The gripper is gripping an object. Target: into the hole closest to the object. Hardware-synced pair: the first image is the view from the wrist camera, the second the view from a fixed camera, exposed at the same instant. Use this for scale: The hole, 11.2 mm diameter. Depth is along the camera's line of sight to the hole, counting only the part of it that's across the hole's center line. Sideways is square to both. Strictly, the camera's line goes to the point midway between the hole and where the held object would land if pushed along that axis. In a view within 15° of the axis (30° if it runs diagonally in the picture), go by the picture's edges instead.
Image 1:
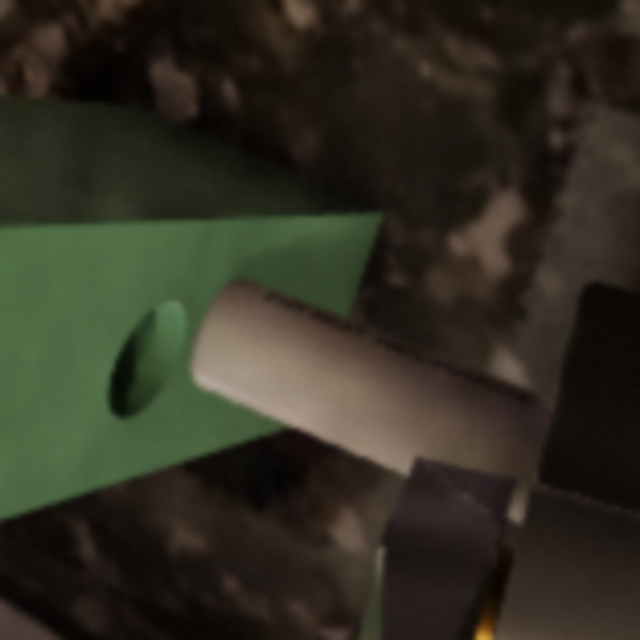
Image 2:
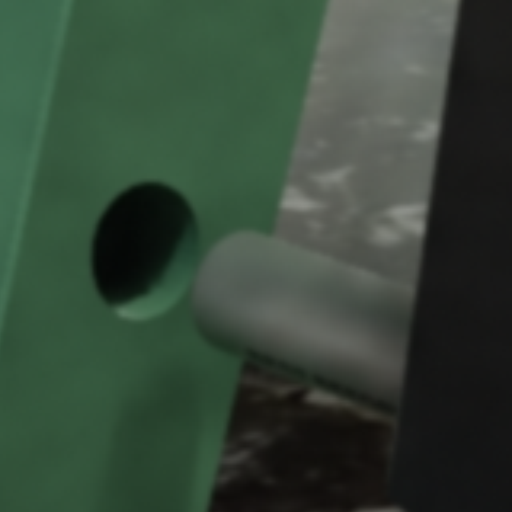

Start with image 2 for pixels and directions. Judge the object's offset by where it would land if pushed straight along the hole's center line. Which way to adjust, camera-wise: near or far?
Near.
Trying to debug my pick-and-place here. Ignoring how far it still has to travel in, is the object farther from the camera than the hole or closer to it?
Farther
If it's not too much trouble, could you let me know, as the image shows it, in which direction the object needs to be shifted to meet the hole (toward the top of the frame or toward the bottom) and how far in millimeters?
Toward the top of the frame, 0.8 mm
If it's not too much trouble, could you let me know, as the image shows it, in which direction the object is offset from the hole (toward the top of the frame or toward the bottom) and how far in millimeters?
Toward the bottom of the frame, 0.8 mm
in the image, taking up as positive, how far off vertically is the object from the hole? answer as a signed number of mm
-0.8 mm
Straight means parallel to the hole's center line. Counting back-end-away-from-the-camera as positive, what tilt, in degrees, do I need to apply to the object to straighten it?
-3 degrees
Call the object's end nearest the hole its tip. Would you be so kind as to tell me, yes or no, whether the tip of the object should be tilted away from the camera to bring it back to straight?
Yes
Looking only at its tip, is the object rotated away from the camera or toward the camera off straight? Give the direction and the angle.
Toward the camera, 3°
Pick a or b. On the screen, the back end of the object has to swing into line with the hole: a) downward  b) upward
b
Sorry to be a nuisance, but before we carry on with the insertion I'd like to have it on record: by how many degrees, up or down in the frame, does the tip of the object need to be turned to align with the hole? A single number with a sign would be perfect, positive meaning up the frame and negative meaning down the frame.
-2°
